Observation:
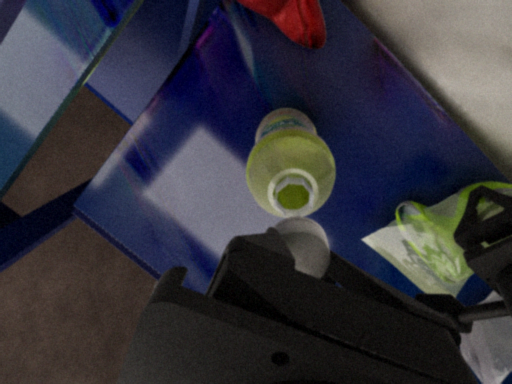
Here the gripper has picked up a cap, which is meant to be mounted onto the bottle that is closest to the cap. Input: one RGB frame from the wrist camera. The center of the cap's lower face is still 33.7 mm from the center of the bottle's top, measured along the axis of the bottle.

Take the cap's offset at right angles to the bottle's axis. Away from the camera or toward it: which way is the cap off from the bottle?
away
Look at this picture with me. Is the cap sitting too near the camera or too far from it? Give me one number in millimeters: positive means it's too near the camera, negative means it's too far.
-11 mm
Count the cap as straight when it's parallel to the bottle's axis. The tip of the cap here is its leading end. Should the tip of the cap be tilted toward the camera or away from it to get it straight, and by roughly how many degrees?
Away from the camera, 4°
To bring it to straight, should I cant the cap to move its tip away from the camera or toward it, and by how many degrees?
Tip away from the camera, 4°
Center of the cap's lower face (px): (296, 243)
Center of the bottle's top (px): (293, 200)
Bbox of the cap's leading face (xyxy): [267, 216, 327, 268]
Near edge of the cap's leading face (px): (294, 216)
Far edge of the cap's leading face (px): (299, 268)
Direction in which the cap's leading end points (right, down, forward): [0.06, -0.37, 0.93]
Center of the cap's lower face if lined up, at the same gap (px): (295, 222)
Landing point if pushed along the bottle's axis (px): (294, 218)
